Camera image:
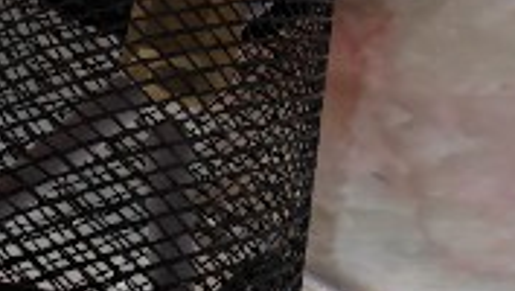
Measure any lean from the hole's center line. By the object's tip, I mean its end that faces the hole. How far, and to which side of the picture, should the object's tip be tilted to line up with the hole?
13.7° to the right

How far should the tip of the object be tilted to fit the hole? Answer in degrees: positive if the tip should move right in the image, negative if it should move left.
+13.7°

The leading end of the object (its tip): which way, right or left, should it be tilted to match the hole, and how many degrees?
Right, 13.7°

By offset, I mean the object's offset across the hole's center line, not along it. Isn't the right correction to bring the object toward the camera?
Yes

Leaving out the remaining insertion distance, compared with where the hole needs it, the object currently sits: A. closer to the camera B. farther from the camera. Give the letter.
B

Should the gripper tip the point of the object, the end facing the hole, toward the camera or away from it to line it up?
Away from it

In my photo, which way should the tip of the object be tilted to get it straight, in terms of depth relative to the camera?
Away from the camera
